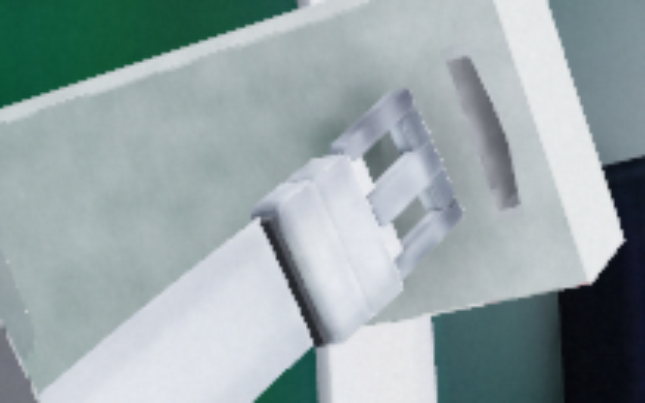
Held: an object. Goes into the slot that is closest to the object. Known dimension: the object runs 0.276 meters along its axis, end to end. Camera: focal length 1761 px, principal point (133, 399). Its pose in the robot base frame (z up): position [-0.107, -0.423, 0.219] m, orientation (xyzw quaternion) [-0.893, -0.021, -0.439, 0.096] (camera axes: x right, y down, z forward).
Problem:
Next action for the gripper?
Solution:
Swing the object's rear end 9° to the right and 9° toward the top of the picture, pivoting on its leading end. Move the object 5.6 mm to the right and 2.2 mm toward the top of the picture. Then slide it straight in.
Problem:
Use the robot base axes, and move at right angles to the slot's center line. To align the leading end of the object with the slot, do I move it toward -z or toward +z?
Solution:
+z
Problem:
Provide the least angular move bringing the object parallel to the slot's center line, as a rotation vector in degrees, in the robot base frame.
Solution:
[-6, 10, -4]
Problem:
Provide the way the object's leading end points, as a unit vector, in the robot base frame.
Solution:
[0.78, 0.59, 0.20]
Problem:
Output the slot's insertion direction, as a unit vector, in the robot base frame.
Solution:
[0.83, 0.55, 0.00]
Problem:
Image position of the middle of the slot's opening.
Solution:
(487, 133)
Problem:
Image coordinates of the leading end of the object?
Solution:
(435, 151)
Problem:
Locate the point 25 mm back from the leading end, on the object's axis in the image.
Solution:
(335, 236)
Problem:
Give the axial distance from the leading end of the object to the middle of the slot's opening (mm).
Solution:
4.6 mm
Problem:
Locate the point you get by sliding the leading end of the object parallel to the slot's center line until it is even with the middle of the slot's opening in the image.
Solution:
(446, 140)
